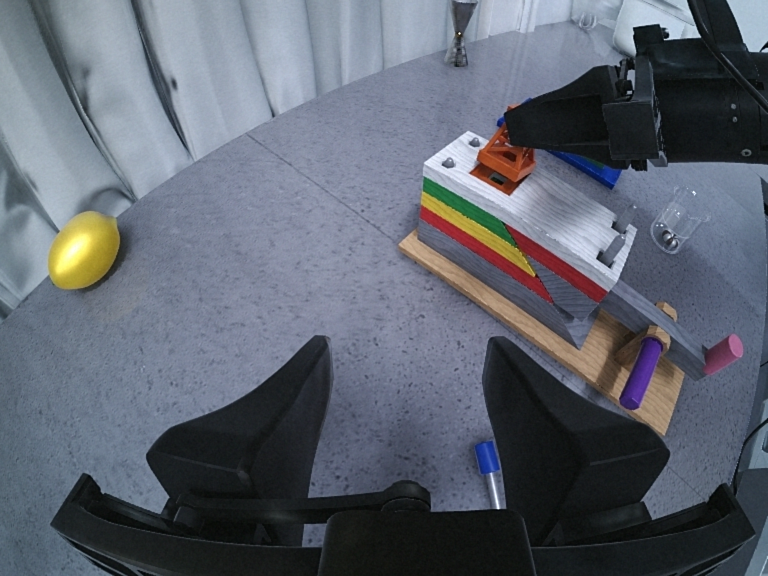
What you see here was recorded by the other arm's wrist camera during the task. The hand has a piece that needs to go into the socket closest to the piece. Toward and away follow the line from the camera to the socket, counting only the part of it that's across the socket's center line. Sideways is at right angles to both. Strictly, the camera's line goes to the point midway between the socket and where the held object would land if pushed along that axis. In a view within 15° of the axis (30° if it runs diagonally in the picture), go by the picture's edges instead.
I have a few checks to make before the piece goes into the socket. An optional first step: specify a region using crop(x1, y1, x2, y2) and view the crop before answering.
crop(430, 100, 570, 240)
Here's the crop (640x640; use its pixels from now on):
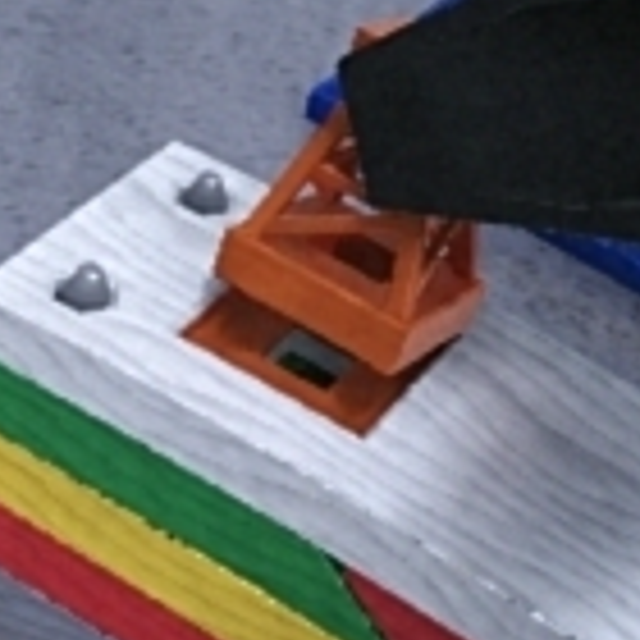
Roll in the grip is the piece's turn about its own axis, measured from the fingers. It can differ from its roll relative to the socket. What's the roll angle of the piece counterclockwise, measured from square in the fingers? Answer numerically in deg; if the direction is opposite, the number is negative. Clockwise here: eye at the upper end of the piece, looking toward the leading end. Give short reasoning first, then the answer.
Across its leading end, its midline runs from (258, 253) to (431, 352)
Square in the fingers, that would run from (256, 253) to (432, 352)
So it's rolled about 2° clockwise
Final answer: -2
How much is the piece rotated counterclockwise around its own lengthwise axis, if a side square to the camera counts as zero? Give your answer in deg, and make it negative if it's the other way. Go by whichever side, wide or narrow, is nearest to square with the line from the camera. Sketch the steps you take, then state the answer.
Across its leading end, its midline runs from (258, 253) to (431, 352)
Square to the camera, that would run from (246, 262) to (439, 341)
So it's rolled about 19° clockwise
Final answer: -19
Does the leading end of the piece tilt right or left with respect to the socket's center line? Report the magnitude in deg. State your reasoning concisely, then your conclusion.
Leading end at (343, 301)
10 mm back along its center line: (365, 242)
If it were straight, that would be at (359, 246)
The difference has a component of 5.2 px right
At about 7.12 px/mm, that's 5.2 / 7.12 = 0.7 mm
Its upper end leans asin(0.7 / 10) = 4° that way, so its leading end points left
Final answer: Left, 4°
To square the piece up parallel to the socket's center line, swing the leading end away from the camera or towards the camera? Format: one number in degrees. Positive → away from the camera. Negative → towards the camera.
+12
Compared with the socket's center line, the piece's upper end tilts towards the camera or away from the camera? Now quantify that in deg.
Away, 12°
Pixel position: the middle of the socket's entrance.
(318, 331)
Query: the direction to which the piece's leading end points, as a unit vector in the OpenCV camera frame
[-0.14, 0.66, 0.74]
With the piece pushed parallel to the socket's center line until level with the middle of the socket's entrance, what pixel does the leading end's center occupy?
(337, 322)
